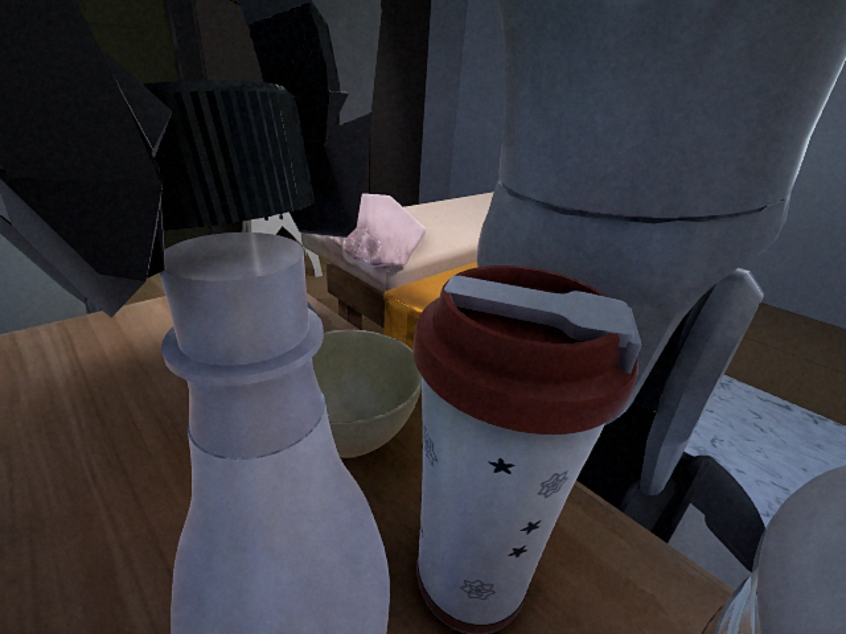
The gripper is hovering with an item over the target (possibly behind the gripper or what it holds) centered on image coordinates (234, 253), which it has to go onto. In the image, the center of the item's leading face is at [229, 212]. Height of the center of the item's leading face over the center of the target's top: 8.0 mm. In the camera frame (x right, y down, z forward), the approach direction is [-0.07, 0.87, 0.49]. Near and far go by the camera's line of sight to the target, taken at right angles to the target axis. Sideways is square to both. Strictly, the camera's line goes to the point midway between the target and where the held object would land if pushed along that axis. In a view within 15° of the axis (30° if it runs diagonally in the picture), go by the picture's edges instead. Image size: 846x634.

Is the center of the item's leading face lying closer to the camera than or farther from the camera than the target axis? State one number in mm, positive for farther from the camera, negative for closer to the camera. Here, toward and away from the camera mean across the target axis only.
0
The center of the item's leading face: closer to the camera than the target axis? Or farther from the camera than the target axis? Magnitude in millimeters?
0 mm
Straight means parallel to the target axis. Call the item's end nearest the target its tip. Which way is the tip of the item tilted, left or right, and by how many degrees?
Right, 5.8 degrees
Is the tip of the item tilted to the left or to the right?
The tip is tilted to the right.
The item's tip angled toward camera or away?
toward
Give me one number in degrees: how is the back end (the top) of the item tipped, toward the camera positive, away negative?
-9.5°
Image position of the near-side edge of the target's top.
[238, 279]
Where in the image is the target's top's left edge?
[156, 259]
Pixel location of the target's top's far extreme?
[231, 232]
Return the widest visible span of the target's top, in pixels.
145 px
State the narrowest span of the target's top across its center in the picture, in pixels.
47 px
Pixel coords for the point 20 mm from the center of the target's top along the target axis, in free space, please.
[216, 143]
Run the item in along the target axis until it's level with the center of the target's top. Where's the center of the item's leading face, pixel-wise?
[235, 253]
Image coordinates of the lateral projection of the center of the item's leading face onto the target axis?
[227, 212]
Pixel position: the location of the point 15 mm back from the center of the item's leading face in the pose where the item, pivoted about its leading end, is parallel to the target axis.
[215, 124]
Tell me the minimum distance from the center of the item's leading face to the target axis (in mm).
0 mm
